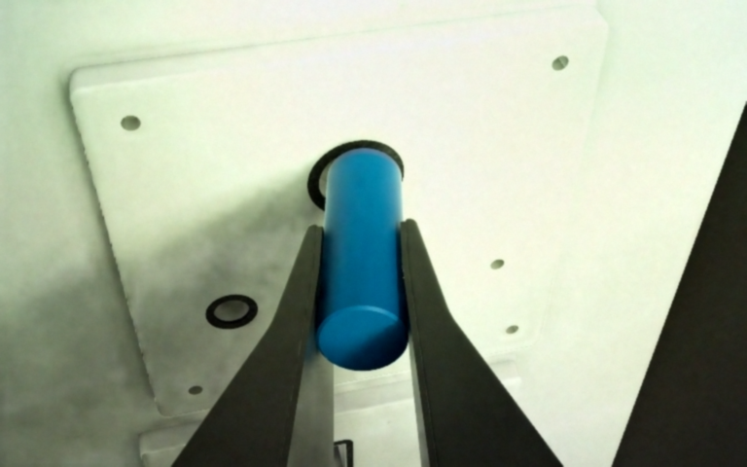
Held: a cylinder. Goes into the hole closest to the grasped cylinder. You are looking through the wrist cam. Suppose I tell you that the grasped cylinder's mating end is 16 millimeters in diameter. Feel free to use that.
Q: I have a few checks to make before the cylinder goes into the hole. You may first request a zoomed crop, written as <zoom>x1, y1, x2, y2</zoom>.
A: <zoom>240, 30, 580, 370</zoom>
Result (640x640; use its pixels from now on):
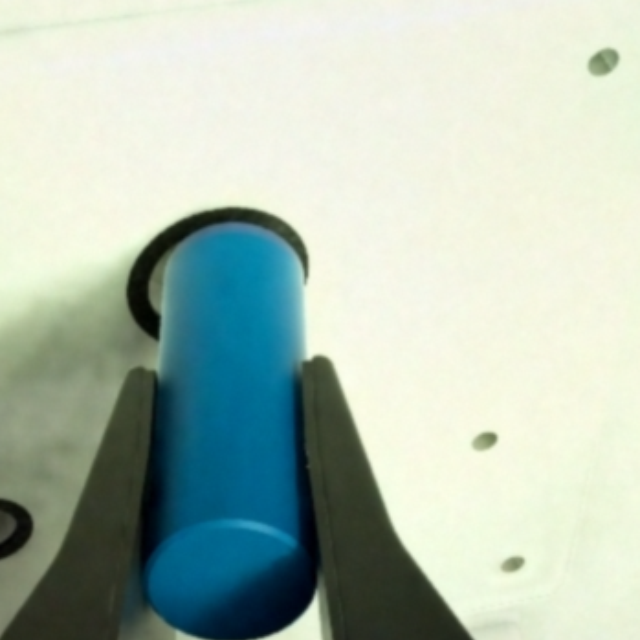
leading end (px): (234, 278)
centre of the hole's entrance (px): (218, 281)
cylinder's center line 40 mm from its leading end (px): (232, 519)
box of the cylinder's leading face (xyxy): [164, 220, 304, 334]
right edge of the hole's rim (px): (286, 257)
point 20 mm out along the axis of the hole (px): (258, 397)
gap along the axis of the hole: 6.7 mm
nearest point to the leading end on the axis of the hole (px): (231, 318)
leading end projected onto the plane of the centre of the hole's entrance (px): (221, 241)
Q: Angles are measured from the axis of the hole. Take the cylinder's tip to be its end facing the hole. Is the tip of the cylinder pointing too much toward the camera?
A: No
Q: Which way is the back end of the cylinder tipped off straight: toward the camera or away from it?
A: The back end is tipped toward the camera.
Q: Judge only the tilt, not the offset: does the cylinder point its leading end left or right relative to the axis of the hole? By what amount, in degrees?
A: right, 11 deg
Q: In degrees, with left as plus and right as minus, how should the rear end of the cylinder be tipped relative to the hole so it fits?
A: -11°
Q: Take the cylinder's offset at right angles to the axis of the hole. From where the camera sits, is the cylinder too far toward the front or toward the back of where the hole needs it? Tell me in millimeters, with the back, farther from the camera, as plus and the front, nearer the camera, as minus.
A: -5.9 mm
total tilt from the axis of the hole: 15 deg
